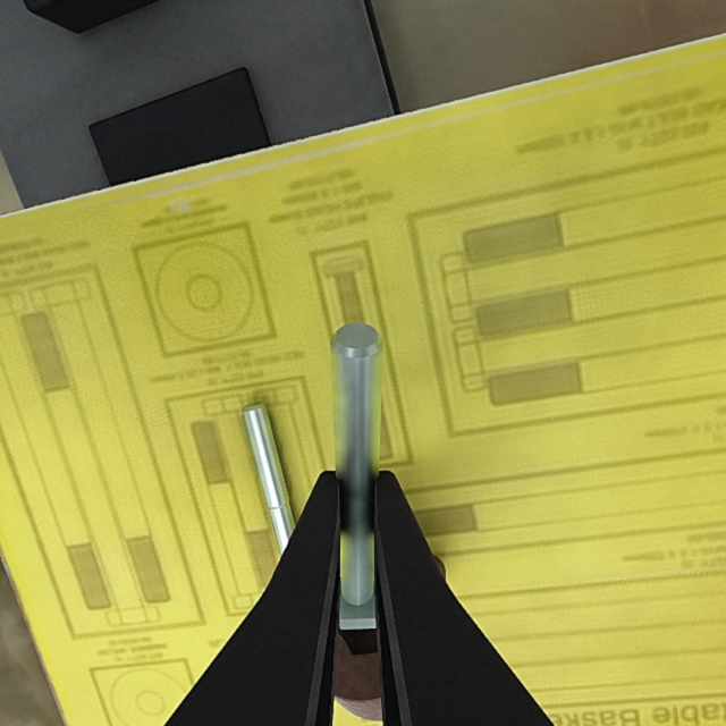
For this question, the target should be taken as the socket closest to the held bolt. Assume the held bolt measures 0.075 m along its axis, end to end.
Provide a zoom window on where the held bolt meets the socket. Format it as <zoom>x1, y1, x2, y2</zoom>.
<zoom>140, 356, 510, 726</zoom>
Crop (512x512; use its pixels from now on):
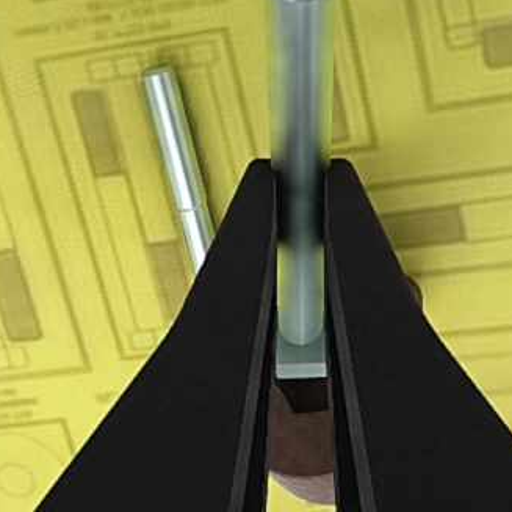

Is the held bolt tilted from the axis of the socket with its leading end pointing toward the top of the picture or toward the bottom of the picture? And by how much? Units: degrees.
Down, 8°

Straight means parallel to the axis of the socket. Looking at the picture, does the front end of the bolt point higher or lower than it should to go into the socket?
lower

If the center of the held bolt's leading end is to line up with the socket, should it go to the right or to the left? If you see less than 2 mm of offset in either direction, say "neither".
Left

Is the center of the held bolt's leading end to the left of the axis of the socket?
No

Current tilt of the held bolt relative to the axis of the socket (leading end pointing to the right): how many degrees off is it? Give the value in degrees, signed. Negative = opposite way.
-14

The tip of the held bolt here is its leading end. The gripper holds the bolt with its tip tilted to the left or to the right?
The tip is tilted to the left.

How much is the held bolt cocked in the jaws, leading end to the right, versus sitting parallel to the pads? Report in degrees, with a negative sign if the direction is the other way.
0

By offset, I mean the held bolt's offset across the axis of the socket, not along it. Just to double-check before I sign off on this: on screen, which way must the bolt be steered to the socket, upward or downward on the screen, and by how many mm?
Upward, 2.8 mm
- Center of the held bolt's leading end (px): [300, 340]
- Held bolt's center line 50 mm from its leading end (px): [300, 134]
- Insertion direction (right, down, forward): [0.24, 0.65, 0.72]
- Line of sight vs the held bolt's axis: 28°
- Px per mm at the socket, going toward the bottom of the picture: 5.6
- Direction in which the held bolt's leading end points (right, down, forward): [0.00, 0.76, 0.65]
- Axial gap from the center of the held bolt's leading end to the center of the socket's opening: 22.3 mm
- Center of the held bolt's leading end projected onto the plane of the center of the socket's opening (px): [331, 385]
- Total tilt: 16°
